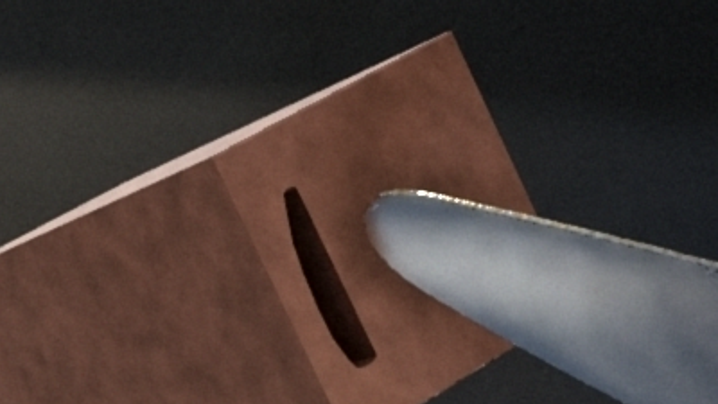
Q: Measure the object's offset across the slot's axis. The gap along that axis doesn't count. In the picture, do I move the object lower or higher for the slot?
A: Move it lower in the picture.
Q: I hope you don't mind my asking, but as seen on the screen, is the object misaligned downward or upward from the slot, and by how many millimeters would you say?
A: Upward, 4.2 mm
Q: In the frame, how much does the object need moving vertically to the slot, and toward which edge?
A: 4.2 mm, toward the bottom edge
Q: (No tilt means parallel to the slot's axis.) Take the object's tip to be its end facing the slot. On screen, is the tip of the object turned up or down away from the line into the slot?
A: up
